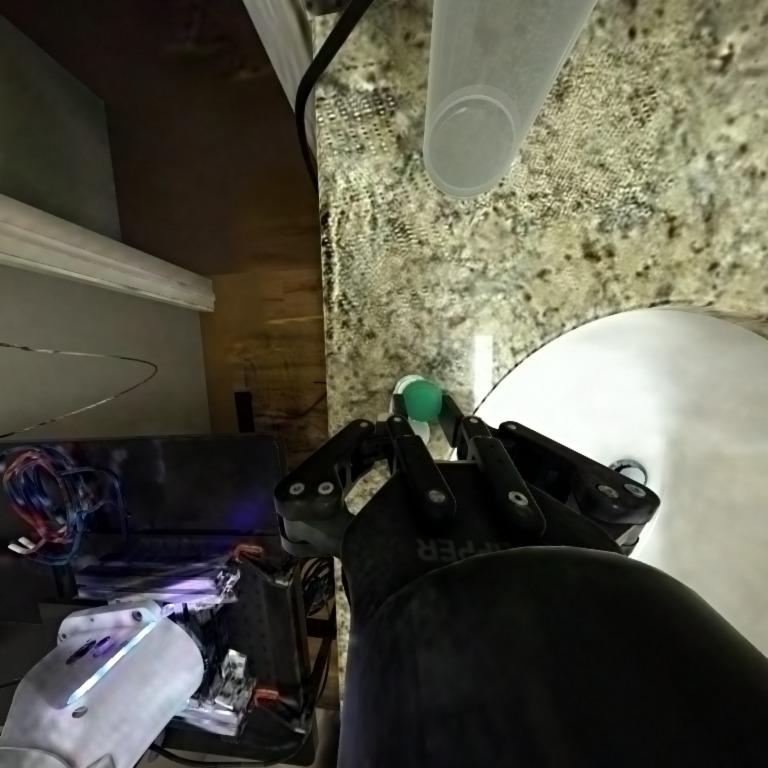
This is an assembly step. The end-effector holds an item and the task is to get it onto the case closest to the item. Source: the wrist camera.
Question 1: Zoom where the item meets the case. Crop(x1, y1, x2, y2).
crop(370, 350, 470, 450)
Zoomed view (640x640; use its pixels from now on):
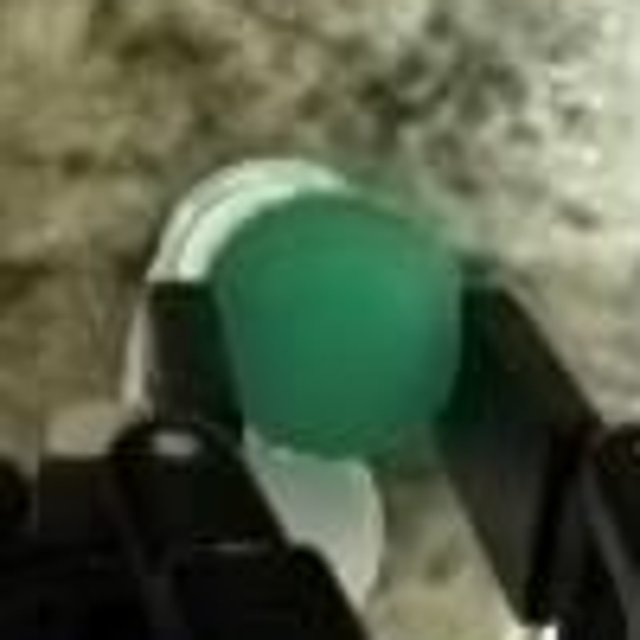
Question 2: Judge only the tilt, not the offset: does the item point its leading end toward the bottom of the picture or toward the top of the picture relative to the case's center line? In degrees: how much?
up, 6.0 degrees
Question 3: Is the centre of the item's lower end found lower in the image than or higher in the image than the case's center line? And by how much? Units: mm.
lower, 3 mm
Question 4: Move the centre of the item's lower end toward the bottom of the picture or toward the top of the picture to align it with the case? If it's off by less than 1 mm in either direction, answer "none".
up
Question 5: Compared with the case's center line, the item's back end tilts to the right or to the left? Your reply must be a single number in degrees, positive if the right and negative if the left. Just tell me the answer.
+3.7
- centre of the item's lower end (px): (325, 319)
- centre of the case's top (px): (275, 283)
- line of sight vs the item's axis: 17.3 degrees
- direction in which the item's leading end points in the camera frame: [0.04, -0.21, 0.98]
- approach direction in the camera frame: [0.11, -0.10, 0.99]
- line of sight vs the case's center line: 8.6 degrees
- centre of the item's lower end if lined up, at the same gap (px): (276, 290)
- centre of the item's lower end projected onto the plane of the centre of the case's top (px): (322, 311)
